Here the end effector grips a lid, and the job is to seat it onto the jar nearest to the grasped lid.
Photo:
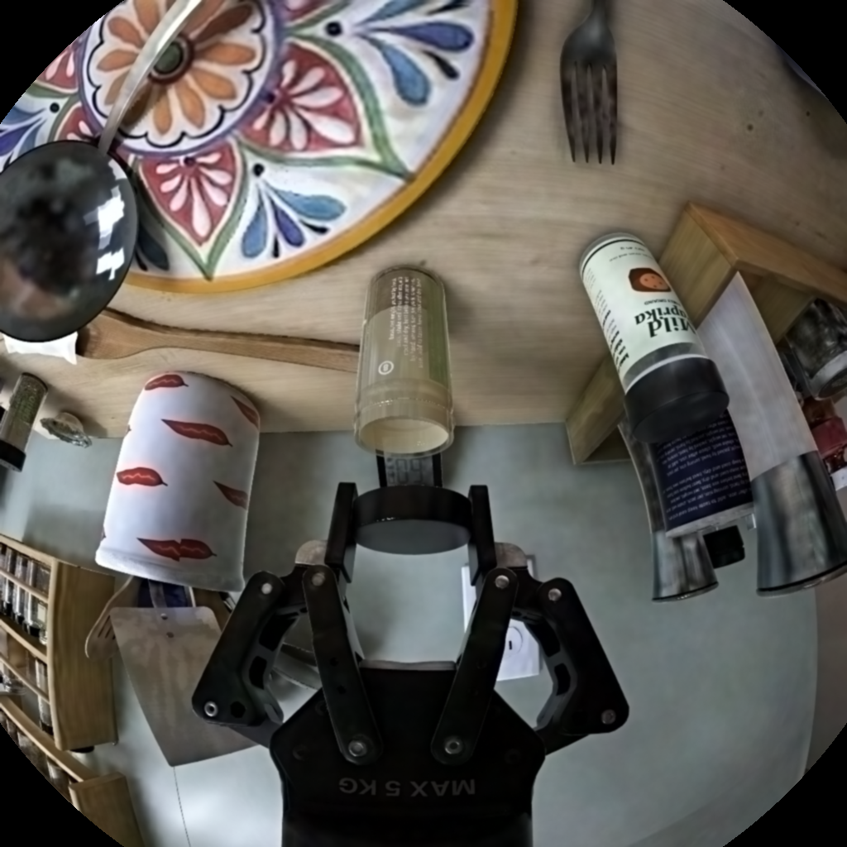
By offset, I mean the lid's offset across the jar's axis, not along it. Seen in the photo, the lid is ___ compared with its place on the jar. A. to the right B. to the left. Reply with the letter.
A
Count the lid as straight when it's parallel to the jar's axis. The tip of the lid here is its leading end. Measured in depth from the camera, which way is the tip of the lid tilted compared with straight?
Away from the camera
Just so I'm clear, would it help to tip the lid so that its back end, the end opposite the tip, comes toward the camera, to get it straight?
No
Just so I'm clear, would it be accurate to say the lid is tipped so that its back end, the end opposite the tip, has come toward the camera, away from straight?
Yes
